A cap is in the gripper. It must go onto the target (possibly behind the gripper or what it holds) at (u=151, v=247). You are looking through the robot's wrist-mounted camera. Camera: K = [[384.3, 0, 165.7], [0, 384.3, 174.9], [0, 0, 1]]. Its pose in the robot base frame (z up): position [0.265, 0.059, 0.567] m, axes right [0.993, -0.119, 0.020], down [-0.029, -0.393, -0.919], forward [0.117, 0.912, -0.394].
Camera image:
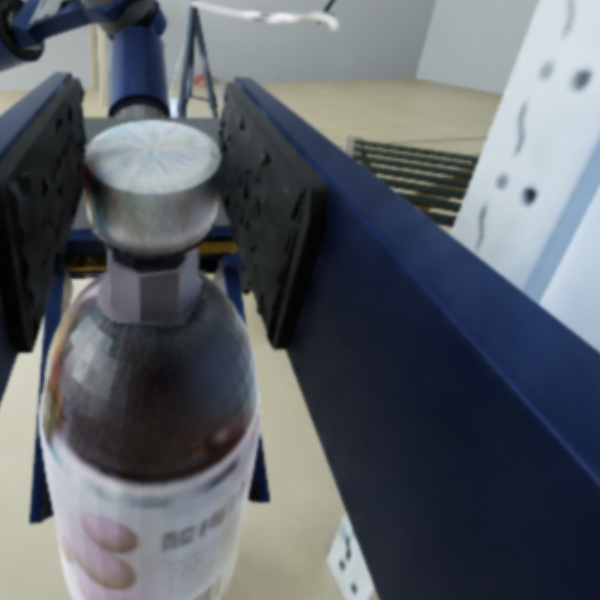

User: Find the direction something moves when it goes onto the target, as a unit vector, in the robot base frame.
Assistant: [0.00, 0.00, -1.00]

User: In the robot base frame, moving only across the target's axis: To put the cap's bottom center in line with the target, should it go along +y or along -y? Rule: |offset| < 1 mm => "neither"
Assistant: +y

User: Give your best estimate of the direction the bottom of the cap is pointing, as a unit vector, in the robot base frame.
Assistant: [0.03, 0.21, -0.98]

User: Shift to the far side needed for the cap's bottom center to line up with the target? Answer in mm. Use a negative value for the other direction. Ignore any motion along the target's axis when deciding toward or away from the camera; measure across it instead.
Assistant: 5.9

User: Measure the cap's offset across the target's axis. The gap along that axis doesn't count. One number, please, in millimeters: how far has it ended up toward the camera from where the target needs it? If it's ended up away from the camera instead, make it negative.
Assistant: +5.9 mm

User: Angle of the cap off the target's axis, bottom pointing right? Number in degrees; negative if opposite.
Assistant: 0.4

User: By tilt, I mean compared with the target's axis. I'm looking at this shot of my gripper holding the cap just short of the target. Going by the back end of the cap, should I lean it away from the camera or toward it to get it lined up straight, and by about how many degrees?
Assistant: Away from the camera, 12.5°

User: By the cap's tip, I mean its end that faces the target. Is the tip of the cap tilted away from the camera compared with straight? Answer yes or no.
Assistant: yes

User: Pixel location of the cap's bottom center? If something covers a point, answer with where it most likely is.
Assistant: (152, 211)

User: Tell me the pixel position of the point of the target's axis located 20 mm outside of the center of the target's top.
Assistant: (151, 182)

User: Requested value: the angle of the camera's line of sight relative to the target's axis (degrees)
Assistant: 56.2

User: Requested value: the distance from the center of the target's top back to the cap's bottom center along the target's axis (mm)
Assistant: 14.7

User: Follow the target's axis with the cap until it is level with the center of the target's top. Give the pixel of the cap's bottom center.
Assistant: (152, 259)

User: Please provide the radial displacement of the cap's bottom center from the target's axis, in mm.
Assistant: 5.9
